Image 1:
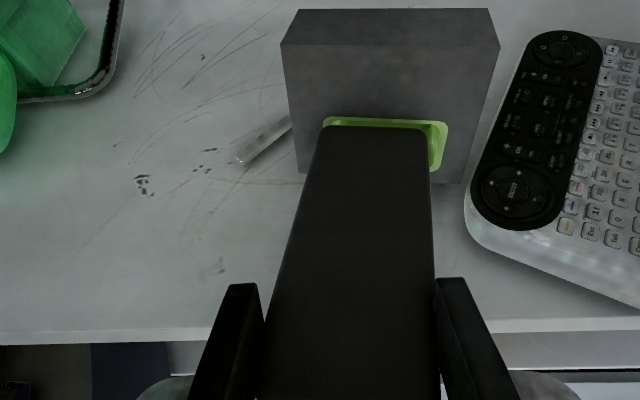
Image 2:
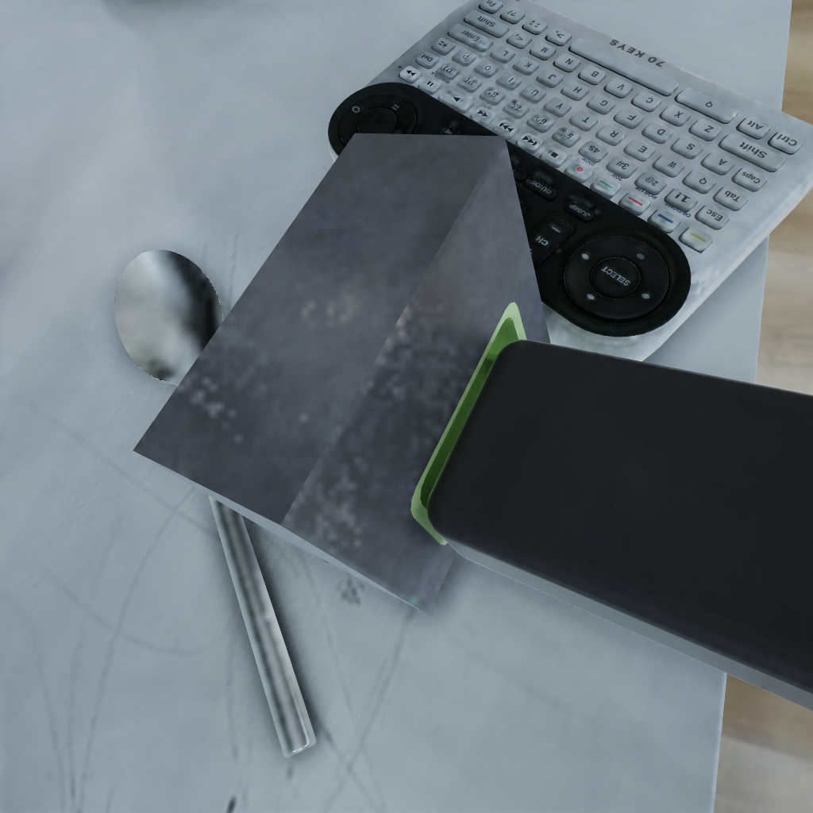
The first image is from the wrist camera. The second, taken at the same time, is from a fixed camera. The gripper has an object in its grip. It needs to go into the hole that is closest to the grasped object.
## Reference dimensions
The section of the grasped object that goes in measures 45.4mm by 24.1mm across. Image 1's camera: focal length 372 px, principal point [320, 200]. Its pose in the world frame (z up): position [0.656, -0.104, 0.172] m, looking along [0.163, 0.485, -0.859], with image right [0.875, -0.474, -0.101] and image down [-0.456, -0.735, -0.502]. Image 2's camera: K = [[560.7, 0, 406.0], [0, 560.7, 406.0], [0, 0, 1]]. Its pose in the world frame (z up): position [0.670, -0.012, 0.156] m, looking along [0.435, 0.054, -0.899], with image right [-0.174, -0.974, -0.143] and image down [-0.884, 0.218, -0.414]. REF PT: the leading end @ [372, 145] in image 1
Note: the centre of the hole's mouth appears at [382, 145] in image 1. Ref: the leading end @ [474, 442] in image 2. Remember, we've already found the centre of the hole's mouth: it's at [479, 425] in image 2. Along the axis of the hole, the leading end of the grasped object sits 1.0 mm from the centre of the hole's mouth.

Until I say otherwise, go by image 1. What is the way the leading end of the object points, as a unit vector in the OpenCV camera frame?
[0.17, -0.72, 0.68]
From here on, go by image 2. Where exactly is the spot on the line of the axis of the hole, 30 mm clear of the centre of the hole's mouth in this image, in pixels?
[616, 467]
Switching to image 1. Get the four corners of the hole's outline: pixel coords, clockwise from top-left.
[329, 119], [441, 124], [432, 169], [331, 163]
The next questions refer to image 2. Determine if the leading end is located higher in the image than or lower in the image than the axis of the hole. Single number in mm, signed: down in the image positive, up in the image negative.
3.9
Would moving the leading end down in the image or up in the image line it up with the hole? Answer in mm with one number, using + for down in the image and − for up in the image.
-3.9
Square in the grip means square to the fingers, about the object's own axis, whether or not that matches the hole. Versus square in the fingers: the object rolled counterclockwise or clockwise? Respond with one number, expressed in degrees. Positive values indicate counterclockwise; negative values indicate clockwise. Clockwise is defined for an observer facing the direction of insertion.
-1
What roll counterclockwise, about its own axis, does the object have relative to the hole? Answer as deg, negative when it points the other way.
0
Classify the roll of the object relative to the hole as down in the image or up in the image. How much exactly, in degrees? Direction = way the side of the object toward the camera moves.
0°
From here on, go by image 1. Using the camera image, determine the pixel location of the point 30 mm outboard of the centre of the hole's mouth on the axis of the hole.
[378, 194]
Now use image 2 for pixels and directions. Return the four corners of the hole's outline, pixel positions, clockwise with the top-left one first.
[509, 309], [527, 370], [450, 535], [415, 497]
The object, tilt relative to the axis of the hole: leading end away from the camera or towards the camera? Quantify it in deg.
1° away
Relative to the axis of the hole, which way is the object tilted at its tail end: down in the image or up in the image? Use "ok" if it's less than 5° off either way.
ok
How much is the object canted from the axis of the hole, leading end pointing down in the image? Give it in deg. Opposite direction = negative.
1
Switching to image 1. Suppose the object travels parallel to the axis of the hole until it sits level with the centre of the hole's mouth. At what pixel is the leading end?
[372, 144]
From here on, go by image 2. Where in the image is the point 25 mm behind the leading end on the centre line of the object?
[587, 477]
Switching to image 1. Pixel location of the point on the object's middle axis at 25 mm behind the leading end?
[367, 184]
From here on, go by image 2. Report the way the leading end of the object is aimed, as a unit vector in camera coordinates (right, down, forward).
[-0.82, -0.25, 0.51]
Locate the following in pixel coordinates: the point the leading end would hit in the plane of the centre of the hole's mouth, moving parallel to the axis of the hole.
[470, 440]
